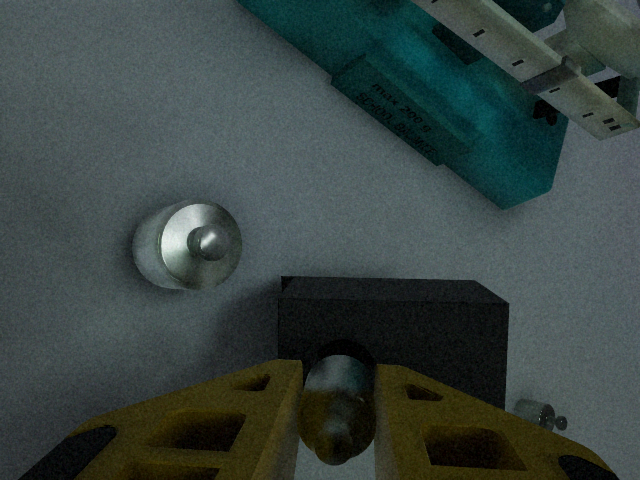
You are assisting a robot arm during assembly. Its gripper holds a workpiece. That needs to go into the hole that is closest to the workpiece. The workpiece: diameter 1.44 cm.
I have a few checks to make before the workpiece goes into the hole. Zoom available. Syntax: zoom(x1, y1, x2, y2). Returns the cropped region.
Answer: zoom(260, 250, 490, 480)
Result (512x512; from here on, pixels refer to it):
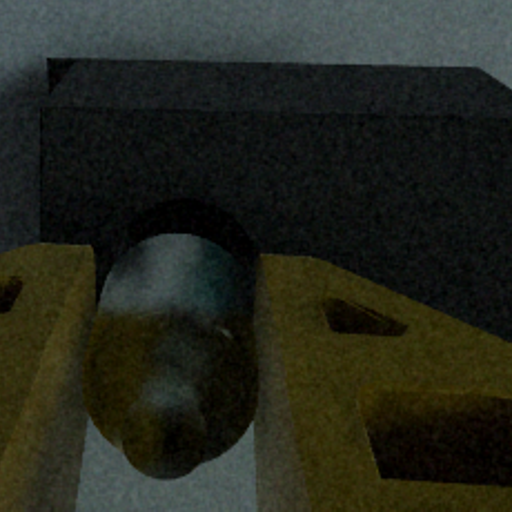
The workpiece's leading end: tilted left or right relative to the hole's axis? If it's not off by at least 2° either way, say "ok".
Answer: ok
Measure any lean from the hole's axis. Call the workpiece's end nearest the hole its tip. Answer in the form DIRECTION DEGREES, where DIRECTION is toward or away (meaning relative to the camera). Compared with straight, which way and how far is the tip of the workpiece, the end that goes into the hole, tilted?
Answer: toward 5
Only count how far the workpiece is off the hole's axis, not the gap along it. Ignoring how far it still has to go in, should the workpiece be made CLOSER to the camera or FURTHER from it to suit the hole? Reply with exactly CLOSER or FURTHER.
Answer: FURTHER
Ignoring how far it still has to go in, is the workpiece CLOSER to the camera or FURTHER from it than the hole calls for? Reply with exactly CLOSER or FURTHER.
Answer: CLOSER
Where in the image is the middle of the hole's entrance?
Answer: (185, 266)
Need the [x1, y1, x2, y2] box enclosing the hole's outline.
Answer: [117, 198, 255, 332]
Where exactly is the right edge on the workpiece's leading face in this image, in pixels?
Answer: (256, 312)
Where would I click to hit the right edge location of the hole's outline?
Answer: (255, 273)
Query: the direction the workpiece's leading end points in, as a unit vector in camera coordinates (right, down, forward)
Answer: [0.09, -0.16, 0.98]
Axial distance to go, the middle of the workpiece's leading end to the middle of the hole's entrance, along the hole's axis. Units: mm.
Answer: 17.6 mm
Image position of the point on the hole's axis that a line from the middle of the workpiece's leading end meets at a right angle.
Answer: (180, 330)
